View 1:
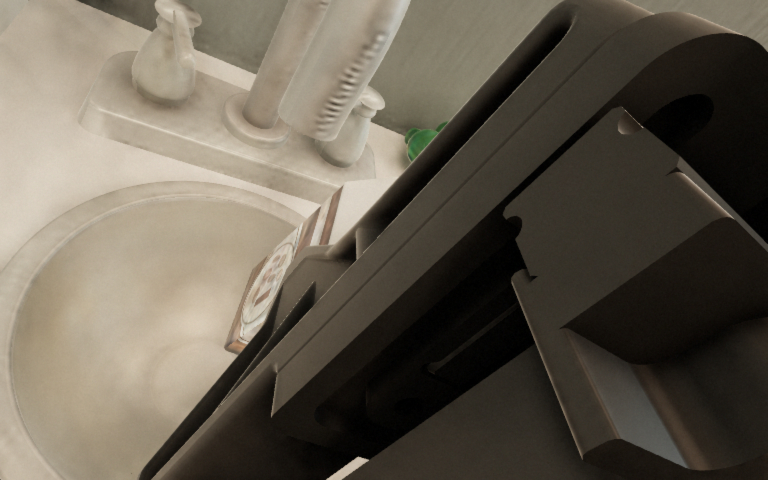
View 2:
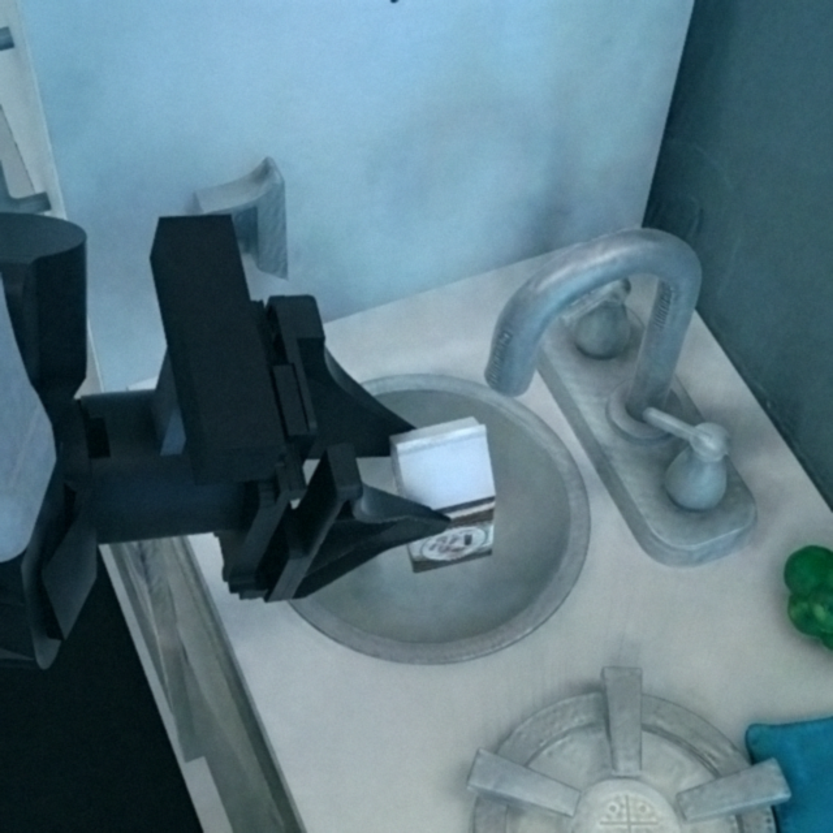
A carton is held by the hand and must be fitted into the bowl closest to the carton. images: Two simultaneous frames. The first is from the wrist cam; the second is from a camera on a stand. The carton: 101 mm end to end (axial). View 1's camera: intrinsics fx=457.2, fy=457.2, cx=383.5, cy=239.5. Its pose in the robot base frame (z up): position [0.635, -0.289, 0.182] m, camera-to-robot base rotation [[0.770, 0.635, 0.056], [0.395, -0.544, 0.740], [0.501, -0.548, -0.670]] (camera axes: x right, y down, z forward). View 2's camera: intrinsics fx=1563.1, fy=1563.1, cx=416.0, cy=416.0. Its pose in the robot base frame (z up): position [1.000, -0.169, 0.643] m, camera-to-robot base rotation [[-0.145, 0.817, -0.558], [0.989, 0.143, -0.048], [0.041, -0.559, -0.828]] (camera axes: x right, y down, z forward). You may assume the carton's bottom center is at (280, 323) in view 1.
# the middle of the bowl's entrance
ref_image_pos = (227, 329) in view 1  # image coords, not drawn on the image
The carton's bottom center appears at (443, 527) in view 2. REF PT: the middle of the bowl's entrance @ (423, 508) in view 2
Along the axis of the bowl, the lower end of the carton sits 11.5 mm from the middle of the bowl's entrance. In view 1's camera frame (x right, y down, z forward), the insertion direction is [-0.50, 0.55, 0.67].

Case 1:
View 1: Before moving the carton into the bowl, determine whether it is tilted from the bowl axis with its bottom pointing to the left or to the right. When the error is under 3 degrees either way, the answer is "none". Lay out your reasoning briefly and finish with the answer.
Bottom at (280, 323)
10 mm back along its center line: (292, 315)
If it were straight, that would be at (289, 312)
The difference has a component of 3.0 px to the right
At about 2.44 px/mm, that's 3.0 / 2.44 = 1.2 mm
Its top leans asin(1.2 / 10) = 7° that way, so its bottom points to the left
Answer: Left
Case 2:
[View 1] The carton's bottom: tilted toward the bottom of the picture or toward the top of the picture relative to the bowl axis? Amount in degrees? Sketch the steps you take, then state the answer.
Bottom at (280, 323)
10 mm back along its center line: (292, 315)
If it were straight, that would be at (289, 312)
The difference has a component of 2.4 px toward the bottom of the picture
At about 2.21 px/mm, that's 2.4 / 2.21 = 1.1 mm
Its top leans asin(1.1 / 10) = 6° that way, so its bottom points toward the top of the picture
Answer: 6 degrees up
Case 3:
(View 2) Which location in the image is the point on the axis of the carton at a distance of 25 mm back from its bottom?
(442, 506)
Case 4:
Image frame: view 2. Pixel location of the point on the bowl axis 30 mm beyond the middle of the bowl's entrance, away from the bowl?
(426, 475)
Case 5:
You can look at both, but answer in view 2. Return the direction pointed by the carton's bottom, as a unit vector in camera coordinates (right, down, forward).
[0.03, 0.43, 0.90]
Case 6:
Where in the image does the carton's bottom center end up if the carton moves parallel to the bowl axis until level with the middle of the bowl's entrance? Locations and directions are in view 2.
(442, 539)
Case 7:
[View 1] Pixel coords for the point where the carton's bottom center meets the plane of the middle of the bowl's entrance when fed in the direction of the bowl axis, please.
(271, 334)
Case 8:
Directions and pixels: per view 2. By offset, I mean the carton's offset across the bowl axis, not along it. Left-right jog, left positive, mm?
10.0 mm
